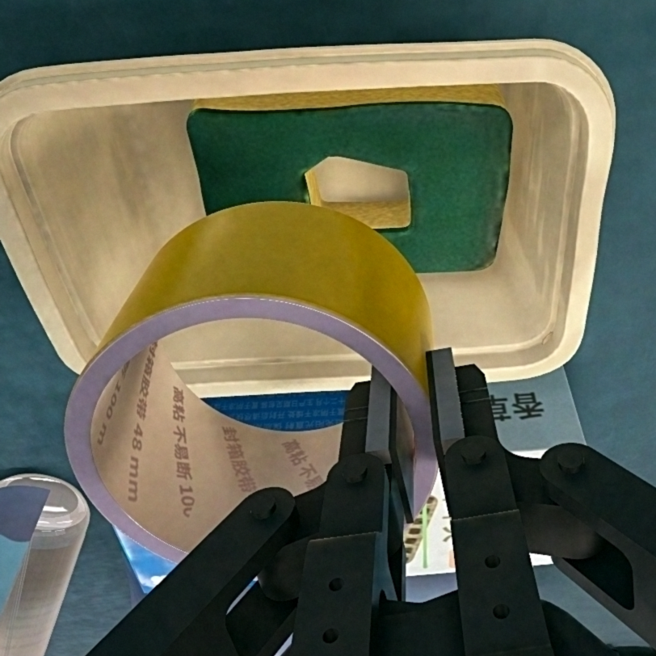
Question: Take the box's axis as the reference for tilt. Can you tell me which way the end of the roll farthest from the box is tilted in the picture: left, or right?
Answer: Left
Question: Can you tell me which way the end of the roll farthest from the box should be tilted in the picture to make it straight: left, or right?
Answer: Right
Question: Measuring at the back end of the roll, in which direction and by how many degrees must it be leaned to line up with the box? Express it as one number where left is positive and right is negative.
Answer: -4°
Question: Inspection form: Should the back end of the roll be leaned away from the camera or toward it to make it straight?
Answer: The back end should be leaned 9° away from the camera.
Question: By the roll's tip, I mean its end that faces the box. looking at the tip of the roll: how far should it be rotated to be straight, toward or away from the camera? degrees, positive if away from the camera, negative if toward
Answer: -9°
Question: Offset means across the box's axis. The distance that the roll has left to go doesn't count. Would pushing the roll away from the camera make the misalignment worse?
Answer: Yes
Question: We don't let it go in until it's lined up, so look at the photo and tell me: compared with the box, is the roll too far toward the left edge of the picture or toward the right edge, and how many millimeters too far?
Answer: Toward the left edge, 4.2 mm
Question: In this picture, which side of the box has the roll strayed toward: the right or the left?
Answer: It has strayed toward the left.
